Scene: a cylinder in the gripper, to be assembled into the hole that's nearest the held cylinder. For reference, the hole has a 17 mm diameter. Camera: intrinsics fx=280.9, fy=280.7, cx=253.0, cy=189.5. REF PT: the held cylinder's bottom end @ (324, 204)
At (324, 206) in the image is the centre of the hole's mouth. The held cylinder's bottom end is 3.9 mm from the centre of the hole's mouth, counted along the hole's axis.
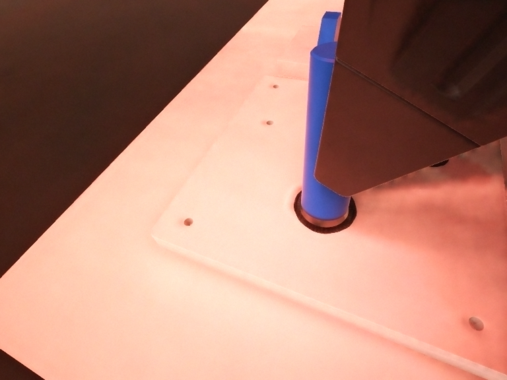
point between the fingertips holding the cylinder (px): (335, 161)
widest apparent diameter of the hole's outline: 49 px
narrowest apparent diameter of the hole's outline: 39 px
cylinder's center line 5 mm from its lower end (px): (325, 193)
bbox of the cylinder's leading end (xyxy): [301, 189, 348, 221]
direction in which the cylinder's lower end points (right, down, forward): [0.07, 0.75, 0.66]
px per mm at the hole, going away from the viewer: 2.3
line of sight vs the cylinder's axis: 46°
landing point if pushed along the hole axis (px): (323, 210)
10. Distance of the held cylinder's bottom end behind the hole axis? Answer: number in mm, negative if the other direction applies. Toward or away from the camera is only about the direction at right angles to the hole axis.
-2.0
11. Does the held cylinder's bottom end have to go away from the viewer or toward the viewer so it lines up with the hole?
away
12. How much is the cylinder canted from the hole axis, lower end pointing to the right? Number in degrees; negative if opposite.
2
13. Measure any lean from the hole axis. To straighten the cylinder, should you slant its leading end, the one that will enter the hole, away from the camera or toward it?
away
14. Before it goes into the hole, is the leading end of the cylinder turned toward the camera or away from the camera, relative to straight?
toward
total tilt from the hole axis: 11°
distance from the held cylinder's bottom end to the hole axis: 2.0 mm
